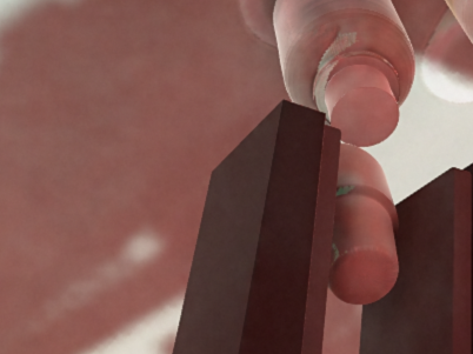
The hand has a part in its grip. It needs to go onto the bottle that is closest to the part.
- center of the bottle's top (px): (365, 117)
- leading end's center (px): (328, 194)
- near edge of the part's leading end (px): (313, 144)
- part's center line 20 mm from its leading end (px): (357, 261)
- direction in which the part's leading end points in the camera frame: [-0.24, -0.37, 0.90]
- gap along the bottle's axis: 35.5 mm
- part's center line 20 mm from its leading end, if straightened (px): (344, 272)
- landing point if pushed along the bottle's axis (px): (307, 92)
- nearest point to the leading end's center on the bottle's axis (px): (397, 222)

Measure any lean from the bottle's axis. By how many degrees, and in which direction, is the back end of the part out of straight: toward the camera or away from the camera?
4°, toward the camera

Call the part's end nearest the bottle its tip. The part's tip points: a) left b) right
a

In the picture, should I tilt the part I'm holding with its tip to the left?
No

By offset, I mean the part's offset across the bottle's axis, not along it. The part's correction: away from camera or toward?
Away from the camera.
